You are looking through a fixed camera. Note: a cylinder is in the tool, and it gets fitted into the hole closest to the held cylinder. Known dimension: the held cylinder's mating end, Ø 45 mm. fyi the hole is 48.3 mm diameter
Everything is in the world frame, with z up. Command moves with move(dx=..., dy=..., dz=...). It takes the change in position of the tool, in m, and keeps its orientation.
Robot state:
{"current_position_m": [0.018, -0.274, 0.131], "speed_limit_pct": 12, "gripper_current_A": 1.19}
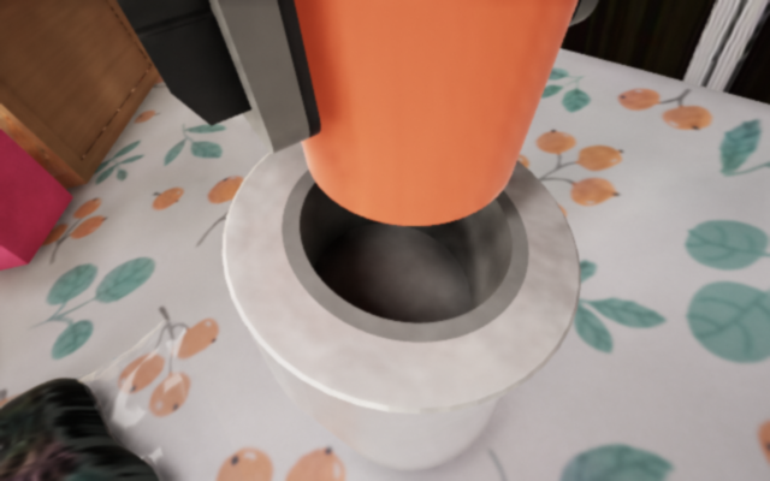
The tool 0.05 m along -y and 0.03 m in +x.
move(dx=0.030, dy=-0.050, dz=0.000)
